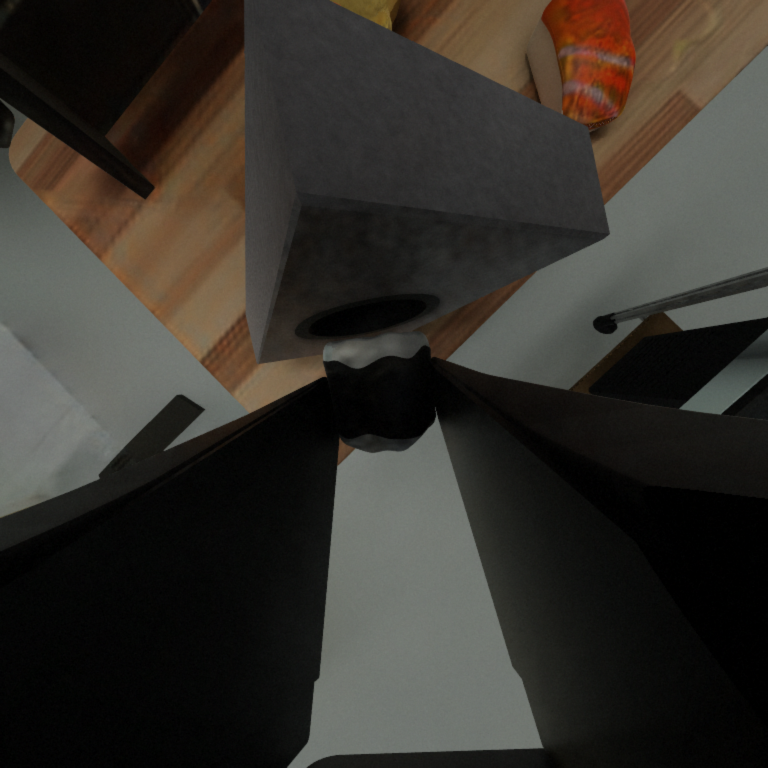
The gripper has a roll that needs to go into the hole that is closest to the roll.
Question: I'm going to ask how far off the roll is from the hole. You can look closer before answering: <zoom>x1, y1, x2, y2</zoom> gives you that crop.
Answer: <zoom>260, 260, 480, 480</zoom>
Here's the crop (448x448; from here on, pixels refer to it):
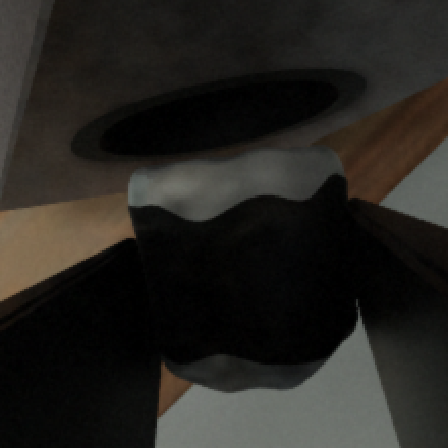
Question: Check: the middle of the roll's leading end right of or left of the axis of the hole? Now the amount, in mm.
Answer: right, 1 mm
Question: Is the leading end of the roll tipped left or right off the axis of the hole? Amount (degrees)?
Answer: right, 4 deg
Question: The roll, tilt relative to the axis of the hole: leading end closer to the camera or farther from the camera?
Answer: closer
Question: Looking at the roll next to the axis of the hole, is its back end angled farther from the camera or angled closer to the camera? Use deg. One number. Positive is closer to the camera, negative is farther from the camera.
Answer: -5
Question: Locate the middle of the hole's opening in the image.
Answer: [219, 123]
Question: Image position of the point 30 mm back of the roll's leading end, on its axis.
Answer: [257, 340]
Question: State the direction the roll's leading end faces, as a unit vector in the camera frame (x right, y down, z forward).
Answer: [-0.14, -0.98, -0.11]
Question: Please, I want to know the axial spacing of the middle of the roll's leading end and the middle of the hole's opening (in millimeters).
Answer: 5 mm
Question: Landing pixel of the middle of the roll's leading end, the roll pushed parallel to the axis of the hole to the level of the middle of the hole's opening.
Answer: [223, 121]
